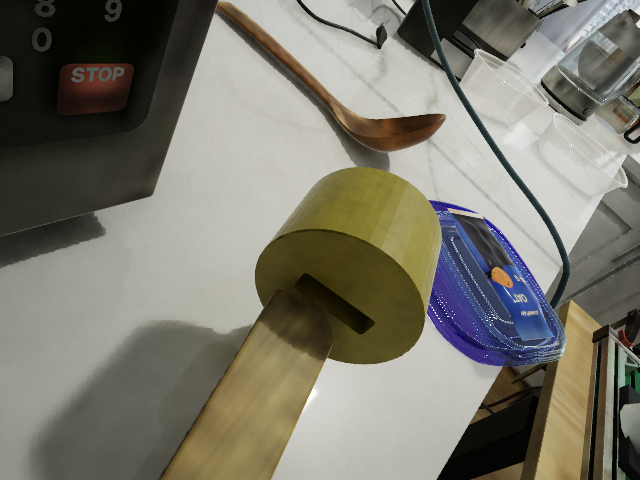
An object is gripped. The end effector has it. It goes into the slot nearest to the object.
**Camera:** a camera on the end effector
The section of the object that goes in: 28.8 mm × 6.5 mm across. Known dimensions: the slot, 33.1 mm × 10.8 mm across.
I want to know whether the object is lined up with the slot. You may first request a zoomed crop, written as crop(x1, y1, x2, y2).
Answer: crop(170, 180, 470, 480)
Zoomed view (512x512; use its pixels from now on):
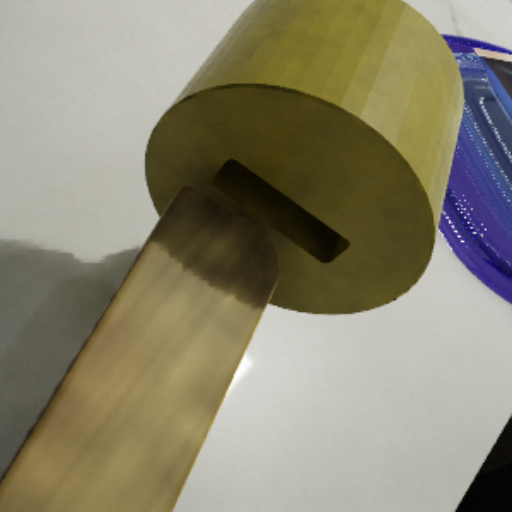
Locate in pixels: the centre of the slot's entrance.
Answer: [279, 212]
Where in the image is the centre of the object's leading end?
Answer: [236, 220]
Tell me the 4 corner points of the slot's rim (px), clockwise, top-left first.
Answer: [230, 156], [353, 244], [326, 265], [208, 182]
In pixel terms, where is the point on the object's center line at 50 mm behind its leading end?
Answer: [129, 409]
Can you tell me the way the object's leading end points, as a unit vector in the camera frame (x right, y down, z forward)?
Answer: [0.34, -0.51, 0.79]
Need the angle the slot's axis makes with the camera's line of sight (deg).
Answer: 47.7°
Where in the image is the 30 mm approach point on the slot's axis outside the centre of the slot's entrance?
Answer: [229, 319]
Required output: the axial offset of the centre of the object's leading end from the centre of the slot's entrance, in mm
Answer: 2.7 mm
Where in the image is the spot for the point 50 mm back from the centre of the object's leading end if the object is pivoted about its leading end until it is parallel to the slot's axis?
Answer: [131, 419]
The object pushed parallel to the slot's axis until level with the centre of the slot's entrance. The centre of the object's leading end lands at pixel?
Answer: [240, 212]
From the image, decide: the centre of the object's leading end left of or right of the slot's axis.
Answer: Left
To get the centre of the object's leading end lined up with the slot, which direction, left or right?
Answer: Right
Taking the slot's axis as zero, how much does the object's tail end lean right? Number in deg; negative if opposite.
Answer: -1.1
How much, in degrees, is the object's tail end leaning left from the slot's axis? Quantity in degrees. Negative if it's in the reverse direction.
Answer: 1.1
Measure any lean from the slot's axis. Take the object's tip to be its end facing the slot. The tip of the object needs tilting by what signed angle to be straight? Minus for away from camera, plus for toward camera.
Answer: +3.0°
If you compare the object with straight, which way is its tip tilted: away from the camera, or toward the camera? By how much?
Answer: Away from the camera, 3.0 degrees
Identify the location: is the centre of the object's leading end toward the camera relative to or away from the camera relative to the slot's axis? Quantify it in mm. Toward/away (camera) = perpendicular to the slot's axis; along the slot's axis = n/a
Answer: Away, 6.1 mm
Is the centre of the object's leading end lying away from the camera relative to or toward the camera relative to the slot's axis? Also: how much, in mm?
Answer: Away, 6.1 mm
